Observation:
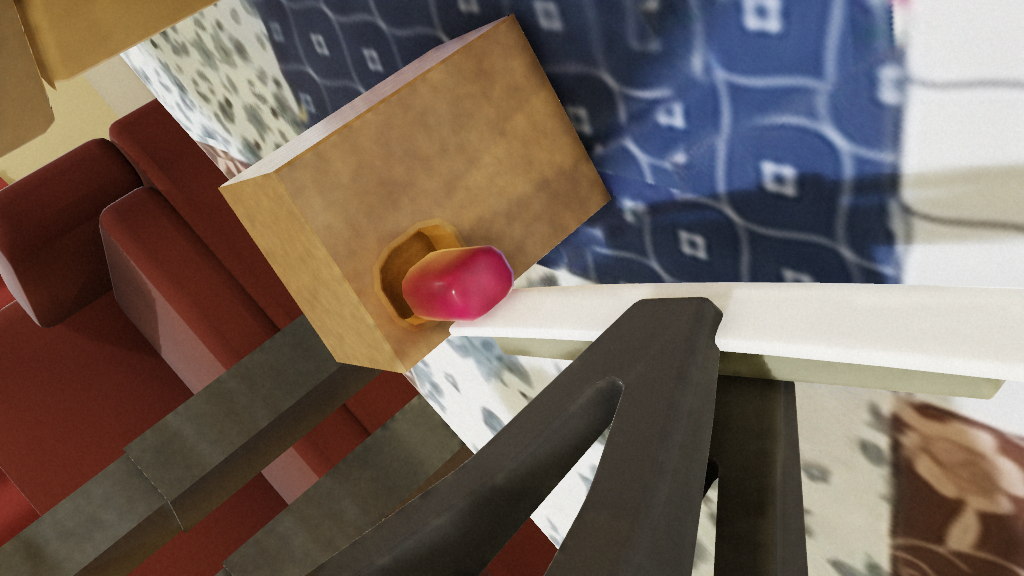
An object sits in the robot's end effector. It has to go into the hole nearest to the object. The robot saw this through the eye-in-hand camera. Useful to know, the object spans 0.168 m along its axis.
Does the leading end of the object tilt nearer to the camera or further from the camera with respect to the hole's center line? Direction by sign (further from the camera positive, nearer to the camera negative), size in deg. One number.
-1

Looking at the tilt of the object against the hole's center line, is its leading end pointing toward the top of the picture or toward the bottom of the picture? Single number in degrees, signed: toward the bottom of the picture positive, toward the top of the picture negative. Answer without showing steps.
0

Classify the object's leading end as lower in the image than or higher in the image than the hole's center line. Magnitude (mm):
Lower, 2.0 mm

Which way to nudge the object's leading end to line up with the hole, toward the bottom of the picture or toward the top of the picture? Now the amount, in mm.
Up, 2.0 mm

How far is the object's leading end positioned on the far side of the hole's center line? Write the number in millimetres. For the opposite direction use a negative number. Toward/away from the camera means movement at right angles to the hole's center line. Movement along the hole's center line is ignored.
0.8

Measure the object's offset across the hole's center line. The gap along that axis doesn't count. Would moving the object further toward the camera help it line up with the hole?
Yes
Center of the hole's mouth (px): (426, 274)
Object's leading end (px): (430, 284)
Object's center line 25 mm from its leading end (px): (500, 284)
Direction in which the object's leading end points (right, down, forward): [-0.56, 0.00, 0.83]
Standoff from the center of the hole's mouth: 0.5 mm
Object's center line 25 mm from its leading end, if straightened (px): (499, 284)
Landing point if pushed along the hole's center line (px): (429, 284)
